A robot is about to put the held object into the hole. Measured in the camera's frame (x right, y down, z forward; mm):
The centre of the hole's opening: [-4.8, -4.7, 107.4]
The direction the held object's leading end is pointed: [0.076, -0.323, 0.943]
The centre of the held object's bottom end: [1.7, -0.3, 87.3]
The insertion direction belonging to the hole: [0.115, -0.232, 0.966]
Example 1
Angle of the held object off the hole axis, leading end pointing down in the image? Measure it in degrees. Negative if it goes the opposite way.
-5.4
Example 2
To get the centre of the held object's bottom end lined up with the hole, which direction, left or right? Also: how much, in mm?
9 mm left
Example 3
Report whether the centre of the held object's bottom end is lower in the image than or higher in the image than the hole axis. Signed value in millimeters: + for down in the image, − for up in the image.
0
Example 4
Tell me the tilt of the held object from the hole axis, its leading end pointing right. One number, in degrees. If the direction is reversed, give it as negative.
-2.2
